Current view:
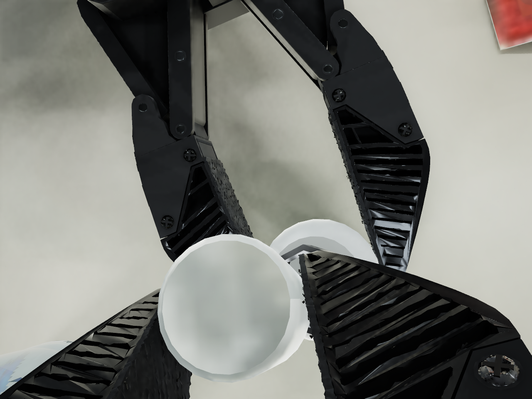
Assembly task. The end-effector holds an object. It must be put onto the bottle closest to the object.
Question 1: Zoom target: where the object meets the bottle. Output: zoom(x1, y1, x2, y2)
zoom(90, 109, 380, 399)
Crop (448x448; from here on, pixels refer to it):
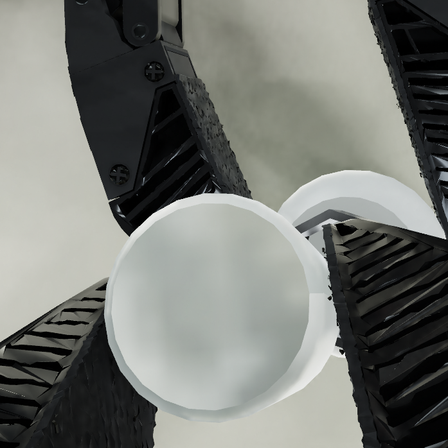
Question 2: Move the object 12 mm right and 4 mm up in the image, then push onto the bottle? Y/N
No. Swing the object's rear end 8.0° down in the image, pivoting on its leading end. Then make that move, and slide it straight on.
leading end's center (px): [250, 310]
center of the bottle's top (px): [335, 277]
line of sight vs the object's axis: 11.1°
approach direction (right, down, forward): [0.18, 0.10, 0.98]
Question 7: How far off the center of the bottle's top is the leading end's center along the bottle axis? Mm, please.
Hard to tell when looking along the axis: roughly 6 to 20 mm. A look from the side would settle it.
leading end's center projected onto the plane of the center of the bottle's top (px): [262, 304]
